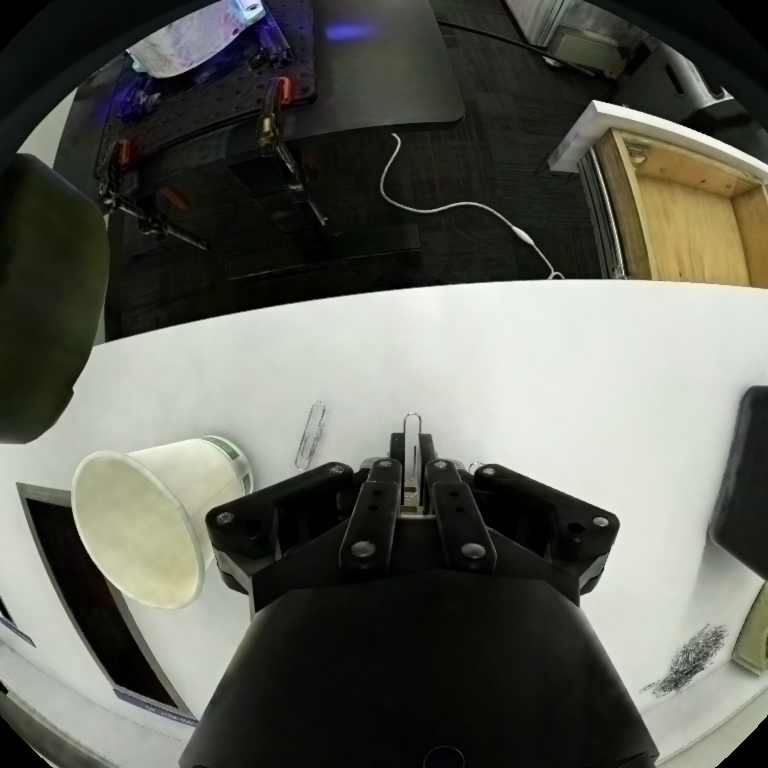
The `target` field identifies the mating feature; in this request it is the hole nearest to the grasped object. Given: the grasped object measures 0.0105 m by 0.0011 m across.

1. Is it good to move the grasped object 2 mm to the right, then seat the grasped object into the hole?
No. That move goes the wrong way. Swing the grasped object's tail end 4.1° to the right and 6.4° toward the viewer, pivoting on its leading end. Twist it 10.3° clockwise, as seen from its tail end. Shift the grasped object 2 mm to the left. Then slide it straight in.
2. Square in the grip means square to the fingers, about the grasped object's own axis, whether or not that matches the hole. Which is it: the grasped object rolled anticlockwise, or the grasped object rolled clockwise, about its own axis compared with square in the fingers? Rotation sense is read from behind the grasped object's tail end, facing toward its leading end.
anticlockwise
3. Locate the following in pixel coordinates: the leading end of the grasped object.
[409, 498]
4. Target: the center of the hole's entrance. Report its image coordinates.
[404, 508]
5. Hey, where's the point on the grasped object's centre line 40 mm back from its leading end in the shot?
[411, 429]
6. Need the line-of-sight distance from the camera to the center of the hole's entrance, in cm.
19.8 cm
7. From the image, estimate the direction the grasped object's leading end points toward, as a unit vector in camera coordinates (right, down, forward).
[0.00, 0.98, 0.21]
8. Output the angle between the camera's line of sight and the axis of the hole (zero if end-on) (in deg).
51.2°
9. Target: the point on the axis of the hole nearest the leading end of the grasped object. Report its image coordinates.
[405, 498]
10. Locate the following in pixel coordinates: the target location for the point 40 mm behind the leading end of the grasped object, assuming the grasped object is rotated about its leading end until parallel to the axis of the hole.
[416, 433]
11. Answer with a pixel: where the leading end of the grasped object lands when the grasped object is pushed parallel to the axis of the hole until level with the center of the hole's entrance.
[408, 508]
